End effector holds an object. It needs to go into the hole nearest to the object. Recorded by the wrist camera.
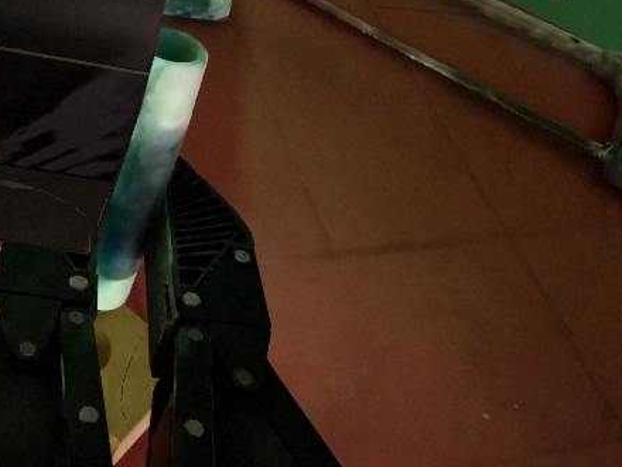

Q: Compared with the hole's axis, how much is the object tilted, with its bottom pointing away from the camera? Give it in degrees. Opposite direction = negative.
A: -10

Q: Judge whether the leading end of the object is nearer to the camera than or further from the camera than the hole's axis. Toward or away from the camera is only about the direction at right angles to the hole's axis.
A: further
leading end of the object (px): [99, 289]
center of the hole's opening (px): [82, 347]
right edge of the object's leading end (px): [127, 297]
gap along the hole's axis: 33.7 mm
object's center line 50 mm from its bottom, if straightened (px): [127, 198]
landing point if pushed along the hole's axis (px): [86, 333]
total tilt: 10°
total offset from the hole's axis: 6.4 mm
